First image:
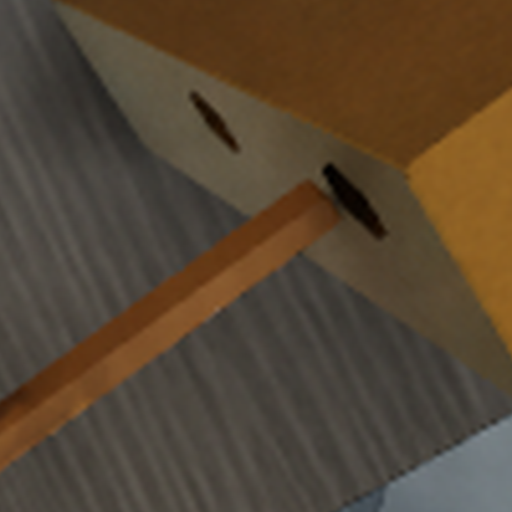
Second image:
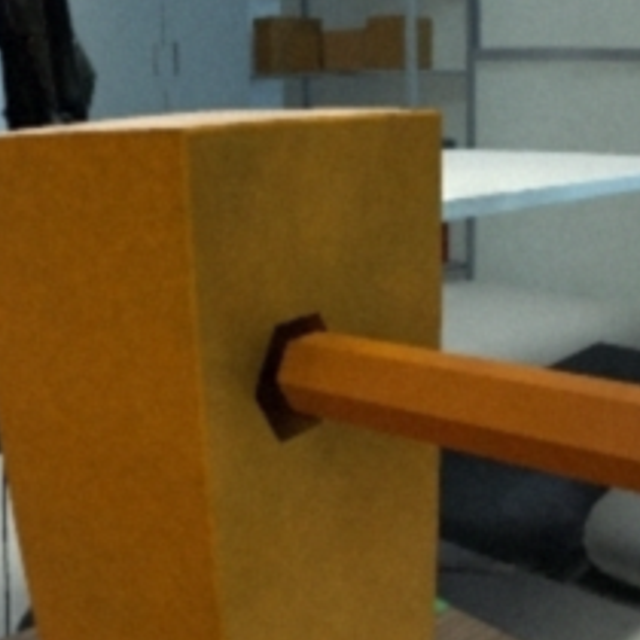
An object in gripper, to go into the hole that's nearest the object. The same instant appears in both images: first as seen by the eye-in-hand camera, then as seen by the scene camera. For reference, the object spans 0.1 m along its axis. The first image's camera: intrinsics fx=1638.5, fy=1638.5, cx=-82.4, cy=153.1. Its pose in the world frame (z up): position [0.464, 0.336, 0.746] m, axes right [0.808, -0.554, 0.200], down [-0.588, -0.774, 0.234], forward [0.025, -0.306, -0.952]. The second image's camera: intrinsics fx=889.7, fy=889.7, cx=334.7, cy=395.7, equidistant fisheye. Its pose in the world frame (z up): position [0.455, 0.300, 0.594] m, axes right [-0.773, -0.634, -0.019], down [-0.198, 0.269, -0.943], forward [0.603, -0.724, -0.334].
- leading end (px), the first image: [325, 199]
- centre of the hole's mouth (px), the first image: [354, 201]
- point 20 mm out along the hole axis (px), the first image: [222, 298]
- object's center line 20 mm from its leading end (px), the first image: [192, 297]
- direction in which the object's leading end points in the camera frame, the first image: [0.81, -0.58, 0.08]
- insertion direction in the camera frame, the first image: [0.81, -0.59, 0.02]
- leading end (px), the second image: [299, 369]
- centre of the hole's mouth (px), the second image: [299, 377]
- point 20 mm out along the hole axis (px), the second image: [480, 422]
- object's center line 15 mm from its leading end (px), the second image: [437, 395]
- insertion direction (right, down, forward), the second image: [-0.77, -0.20, 0.60]
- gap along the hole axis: 3 mm
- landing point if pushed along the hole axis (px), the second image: [270, 362]
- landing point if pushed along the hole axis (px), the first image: [348, 182]

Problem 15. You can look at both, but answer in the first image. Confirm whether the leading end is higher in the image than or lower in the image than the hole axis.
higher

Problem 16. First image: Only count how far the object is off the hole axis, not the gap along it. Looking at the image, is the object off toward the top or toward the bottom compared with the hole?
It's off toward the top of the image.

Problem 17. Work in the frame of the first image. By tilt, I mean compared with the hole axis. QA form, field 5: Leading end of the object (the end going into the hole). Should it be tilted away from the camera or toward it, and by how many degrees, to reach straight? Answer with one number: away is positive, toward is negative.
-3°

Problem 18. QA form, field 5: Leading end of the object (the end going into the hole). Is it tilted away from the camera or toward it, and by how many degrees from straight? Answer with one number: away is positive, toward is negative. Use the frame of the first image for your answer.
3°

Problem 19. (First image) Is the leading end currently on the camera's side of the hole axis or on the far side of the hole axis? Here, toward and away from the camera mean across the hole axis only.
camera's side

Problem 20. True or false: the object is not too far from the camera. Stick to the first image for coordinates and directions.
True

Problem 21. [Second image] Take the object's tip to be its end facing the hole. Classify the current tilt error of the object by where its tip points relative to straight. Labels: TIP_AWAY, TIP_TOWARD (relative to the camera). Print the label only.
TIP_AWAY

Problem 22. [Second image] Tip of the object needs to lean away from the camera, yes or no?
No

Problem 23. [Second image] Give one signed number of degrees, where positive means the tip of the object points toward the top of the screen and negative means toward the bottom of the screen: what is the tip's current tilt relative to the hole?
-2

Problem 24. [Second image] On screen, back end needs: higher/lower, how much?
Lower, 2°
